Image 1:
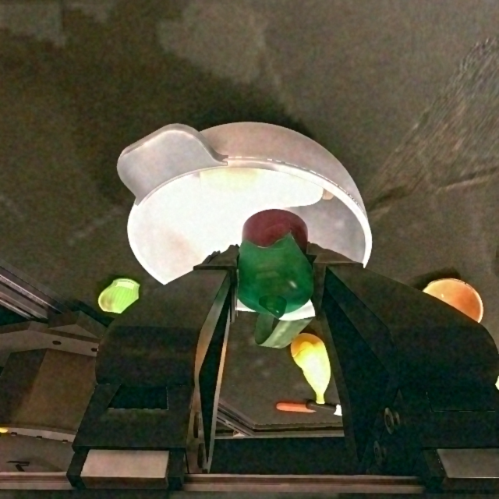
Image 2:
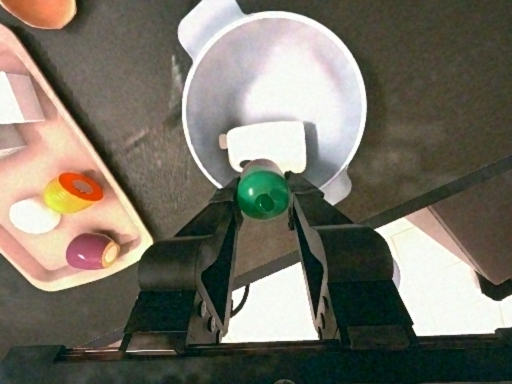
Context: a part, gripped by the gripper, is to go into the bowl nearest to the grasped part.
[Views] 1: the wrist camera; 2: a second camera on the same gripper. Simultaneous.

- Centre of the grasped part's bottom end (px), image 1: (274, 232)
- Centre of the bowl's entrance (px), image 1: (248, 255)
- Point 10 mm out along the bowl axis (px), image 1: (246, 271)
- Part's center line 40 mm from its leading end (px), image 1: (273, 314)
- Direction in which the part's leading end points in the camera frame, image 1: [0.06, -0.74, 0.67]
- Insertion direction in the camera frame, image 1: [0.06, -0.80, 0.60]
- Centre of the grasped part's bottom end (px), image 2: (261, 177)
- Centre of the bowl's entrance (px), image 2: (274, 121)
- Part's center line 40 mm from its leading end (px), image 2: (264, 207)
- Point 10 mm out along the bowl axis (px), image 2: (275, 122)
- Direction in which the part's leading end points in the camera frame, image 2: [-0.01, -0.43, 0.90]
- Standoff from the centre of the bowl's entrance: 12.4 mm
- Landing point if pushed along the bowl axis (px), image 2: (261, 172)
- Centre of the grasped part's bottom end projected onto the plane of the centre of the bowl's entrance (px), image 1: (275, 210)
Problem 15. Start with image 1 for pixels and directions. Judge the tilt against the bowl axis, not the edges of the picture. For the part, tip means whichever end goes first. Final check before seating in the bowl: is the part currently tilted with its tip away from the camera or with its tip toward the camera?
It is tilted with its tip 5° away from the camera.
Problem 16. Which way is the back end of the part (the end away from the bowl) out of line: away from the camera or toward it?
Toward it
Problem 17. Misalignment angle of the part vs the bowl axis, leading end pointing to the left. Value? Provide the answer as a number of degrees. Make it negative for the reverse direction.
0
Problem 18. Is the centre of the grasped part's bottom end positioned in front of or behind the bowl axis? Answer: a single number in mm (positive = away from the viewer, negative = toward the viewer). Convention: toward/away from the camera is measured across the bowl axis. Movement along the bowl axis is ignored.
-34.1
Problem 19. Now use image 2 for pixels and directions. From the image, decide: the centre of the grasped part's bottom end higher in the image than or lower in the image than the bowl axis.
Lower
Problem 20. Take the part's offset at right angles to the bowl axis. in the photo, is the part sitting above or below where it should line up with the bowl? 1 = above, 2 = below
2
